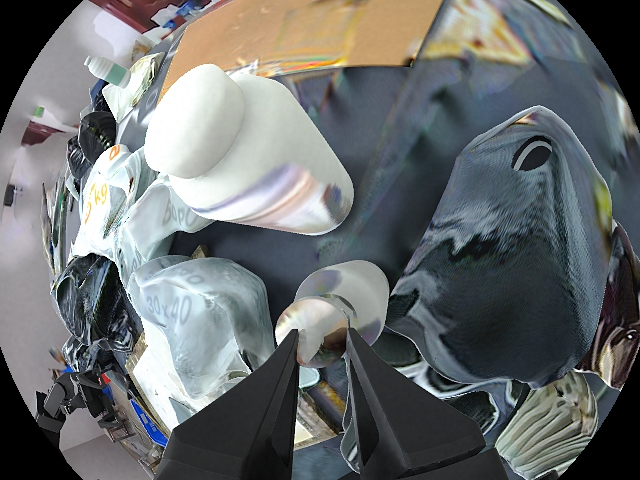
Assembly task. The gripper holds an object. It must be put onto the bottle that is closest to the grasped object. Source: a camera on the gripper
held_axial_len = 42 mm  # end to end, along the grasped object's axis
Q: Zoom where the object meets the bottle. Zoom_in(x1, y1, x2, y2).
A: zoom_in(250, 250, 380, 380)
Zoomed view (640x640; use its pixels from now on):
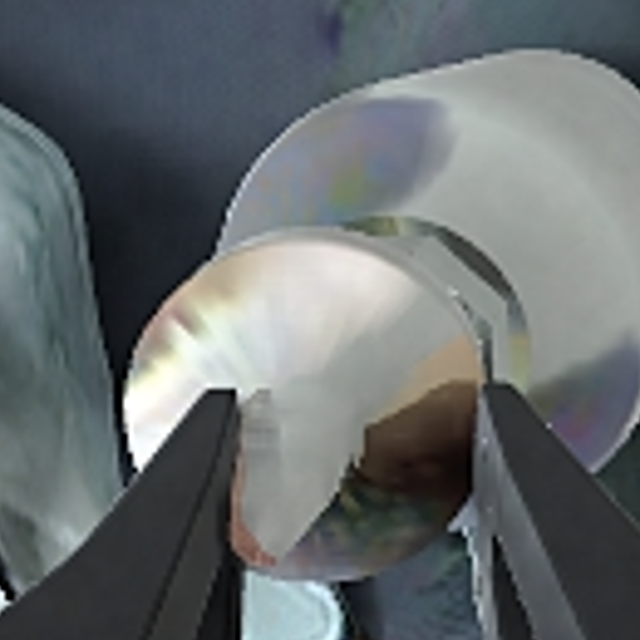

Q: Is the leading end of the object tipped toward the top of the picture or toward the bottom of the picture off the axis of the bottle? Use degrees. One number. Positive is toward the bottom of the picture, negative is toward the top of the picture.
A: 1.7

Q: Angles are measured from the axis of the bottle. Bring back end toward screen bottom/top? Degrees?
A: Toward screen bottom, 1.7°

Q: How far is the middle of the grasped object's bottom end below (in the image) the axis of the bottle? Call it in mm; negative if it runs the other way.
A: -0.7

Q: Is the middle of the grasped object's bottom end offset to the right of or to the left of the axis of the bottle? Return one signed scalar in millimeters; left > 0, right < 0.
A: 3.9

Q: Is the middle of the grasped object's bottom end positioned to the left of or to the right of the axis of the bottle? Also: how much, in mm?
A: left, 3.9 mm

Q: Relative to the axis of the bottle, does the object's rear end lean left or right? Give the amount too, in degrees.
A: right, 12.8 degrees

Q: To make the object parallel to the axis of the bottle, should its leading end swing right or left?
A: right

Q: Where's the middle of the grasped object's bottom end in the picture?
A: [317, 385]

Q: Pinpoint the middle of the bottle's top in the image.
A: [369, 376]

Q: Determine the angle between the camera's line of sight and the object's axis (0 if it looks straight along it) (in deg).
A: 18.9 degrees

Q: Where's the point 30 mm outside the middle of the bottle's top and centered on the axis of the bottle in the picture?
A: [275, 474]

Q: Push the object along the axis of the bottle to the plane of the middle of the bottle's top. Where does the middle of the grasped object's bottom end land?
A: [337, 367]
